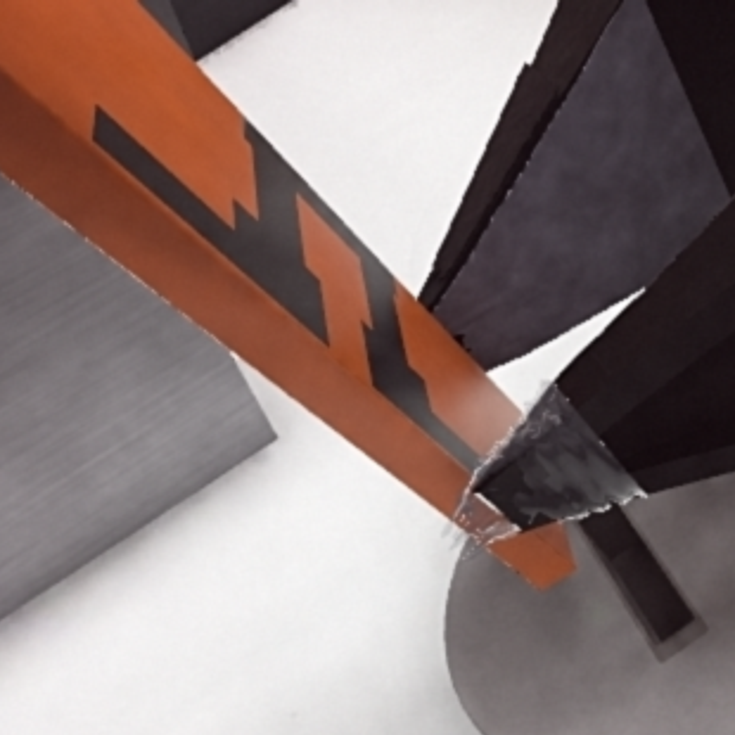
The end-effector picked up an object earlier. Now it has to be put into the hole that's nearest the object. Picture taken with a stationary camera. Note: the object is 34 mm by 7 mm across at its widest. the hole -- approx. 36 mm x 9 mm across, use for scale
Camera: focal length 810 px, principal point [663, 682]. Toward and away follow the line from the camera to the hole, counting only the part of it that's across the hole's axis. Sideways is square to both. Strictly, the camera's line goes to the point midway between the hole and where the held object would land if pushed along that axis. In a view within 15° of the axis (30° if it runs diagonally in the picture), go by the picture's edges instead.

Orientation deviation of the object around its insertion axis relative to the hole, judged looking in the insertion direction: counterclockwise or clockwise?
clockwise

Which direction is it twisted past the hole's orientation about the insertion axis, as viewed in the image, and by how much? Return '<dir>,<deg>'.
clockwise,10.9

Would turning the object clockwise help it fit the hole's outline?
No.

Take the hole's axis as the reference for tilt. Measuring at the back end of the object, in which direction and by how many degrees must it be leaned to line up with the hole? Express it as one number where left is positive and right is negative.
-4.5°

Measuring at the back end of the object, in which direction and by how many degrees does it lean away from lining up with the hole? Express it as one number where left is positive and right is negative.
+4.5°

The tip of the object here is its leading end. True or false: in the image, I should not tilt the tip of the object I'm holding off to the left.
False

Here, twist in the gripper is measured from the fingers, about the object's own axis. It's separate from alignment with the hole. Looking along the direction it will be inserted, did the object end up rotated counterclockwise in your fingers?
No

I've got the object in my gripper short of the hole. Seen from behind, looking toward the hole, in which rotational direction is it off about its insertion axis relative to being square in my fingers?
Clockwise

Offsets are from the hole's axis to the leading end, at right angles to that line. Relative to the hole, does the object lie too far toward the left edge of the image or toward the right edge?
It lies too far toward the left edge.
